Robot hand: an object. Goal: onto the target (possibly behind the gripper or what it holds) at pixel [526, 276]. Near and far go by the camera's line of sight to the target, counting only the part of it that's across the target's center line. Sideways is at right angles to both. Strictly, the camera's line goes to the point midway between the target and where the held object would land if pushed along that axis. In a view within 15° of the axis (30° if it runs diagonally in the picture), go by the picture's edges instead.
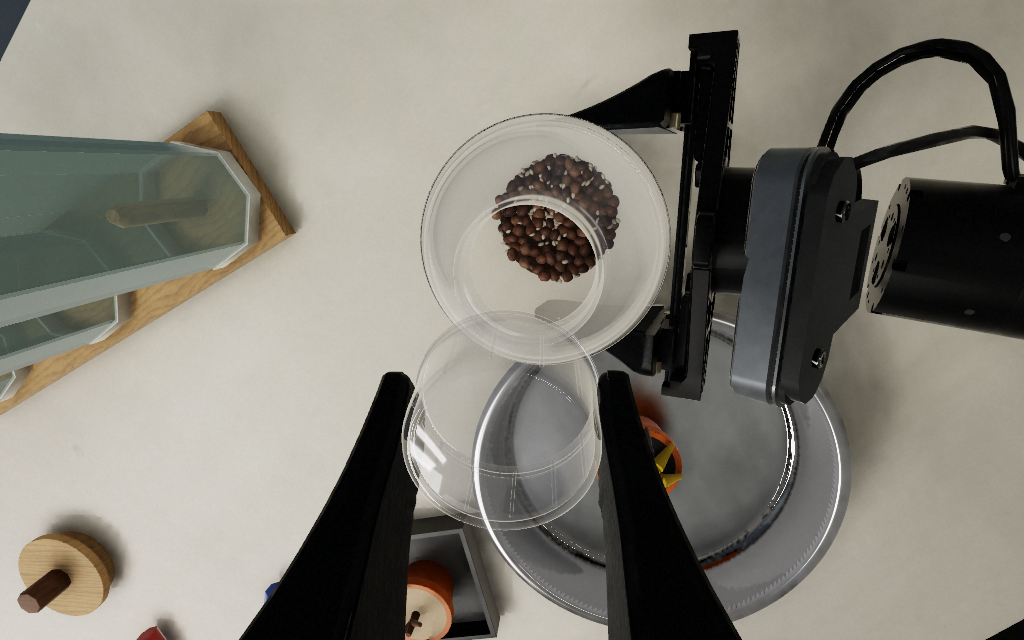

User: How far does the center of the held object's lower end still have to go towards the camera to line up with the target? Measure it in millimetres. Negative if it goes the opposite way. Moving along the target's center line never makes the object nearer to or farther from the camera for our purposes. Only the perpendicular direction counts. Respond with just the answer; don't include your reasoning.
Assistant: 27
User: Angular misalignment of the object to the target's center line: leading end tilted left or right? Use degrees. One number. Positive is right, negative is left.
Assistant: -6
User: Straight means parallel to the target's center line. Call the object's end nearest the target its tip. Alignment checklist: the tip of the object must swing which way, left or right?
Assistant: right
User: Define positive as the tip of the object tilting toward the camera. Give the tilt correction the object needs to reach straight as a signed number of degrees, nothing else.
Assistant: -4
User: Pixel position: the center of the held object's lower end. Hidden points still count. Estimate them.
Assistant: (507, 395)
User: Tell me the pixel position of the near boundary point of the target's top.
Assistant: (554, 203)
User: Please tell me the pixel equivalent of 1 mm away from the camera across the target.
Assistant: 3.7
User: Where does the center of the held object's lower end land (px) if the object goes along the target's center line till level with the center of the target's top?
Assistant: (515, 372)
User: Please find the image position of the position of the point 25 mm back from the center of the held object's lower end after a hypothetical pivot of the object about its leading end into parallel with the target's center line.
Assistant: (491, 443)
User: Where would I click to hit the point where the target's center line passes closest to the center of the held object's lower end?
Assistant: (520, 289)
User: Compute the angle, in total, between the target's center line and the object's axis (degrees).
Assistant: 7 deg
